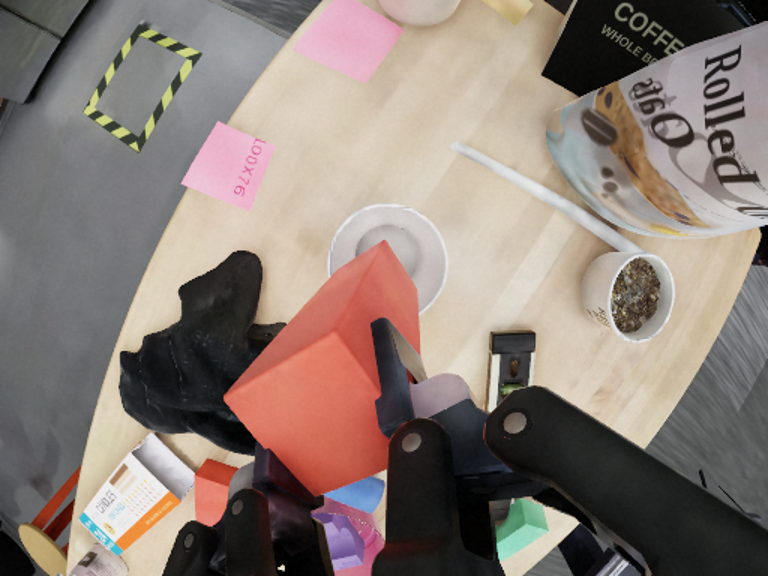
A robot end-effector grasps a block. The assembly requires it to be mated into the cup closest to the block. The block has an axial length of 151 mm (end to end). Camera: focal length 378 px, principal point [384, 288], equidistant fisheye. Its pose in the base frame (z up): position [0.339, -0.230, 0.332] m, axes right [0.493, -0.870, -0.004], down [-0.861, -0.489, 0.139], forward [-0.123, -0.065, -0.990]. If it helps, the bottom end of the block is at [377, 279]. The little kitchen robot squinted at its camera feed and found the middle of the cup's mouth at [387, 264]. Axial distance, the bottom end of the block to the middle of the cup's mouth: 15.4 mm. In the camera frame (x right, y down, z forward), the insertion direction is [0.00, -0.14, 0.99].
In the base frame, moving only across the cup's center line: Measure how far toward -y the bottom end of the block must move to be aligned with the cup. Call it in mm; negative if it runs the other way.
1.5
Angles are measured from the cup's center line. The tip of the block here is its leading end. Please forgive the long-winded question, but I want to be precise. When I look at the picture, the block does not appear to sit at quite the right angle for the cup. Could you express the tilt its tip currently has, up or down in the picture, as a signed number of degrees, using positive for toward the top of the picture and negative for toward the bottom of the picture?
+6.6°
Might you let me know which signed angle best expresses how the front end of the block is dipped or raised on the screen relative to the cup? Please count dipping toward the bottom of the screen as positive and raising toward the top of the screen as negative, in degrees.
-6.6°
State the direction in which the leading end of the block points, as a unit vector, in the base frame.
[0.13, 0.00, -0.99]
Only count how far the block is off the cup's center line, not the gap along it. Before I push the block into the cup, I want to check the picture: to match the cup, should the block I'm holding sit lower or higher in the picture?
higher
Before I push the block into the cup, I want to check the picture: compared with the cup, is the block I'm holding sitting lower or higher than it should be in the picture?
lower
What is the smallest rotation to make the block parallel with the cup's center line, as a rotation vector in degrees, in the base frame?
[0, 8, 0]
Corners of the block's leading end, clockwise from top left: [336, 269], [385, 238], [418, 289], [369, 318]
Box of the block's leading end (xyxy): [336, 238, 418, 318]
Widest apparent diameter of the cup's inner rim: 116 px
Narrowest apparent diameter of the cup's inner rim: 113 px
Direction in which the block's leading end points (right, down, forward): [0.07, -0.25, 0.97]
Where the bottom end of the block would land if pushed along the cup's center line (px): [377, 276]
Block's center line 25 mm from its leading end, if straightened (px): [376, 285]
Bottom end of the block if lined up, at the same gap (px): [387, 266]
